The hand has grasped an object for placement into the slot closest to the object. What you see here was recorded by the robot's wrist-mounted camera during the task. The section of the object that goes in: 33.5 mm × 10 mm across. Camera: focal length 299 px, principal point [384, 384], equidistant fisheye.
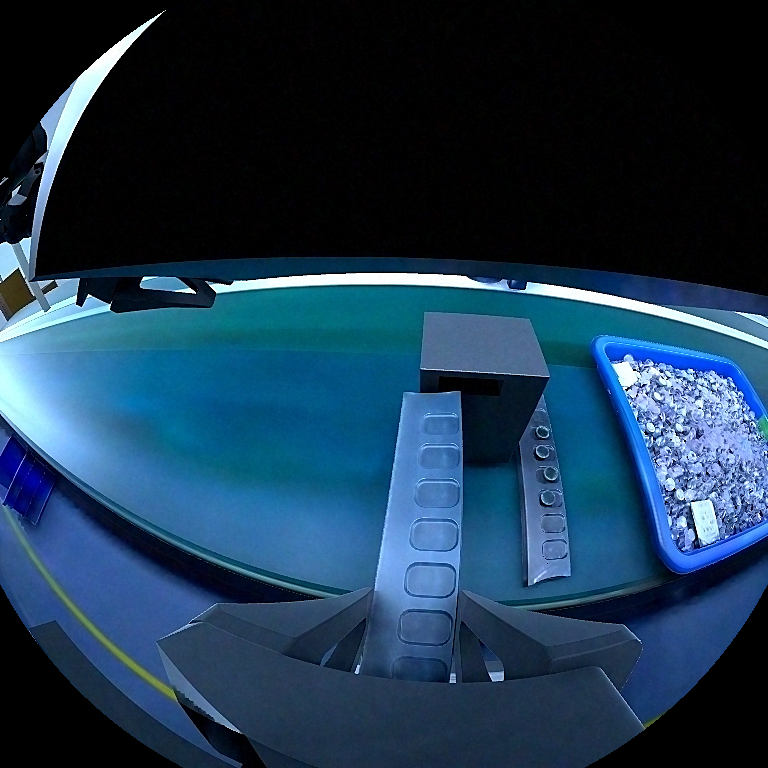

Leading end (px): [432, 396]
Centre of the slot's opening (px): [470, 386]
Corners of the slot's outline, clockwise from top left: [439, 376], [504, 380], [499, 396], [437, 392]
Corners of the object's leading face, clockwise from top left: [403, 391], [460, 390], [460, 401], [405, 402]
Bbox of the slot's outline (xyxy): [437, 376, 504, 396]
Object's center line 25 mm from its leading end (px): [430, 430]
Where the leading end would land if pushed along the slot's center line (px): [432, 395]
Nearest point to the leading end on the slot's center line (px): [470, 387]
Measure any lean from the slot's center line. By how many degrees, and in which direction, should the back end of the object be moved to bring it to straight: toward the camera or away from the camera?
2°, away from the camera
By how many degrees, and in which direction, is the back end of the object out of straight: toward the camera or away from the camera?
2°, toward the camera
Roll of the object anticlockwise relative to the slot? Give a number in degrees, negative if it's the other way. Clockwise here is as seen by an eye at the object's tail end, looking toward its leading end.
6
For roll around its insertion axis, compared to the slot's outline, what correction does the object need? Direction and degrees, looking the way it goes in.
Clockwise 6°
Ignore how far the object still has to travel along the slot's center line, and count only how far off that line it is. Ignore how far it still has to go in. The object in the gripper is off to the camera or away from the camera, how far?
Away from the camera, 8 mm.
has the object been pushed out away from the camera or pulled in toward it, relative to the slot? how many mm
pushed out away from the camera, 8 mm
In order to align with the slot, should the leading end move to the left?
No
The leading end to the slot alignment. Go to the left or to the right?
Right
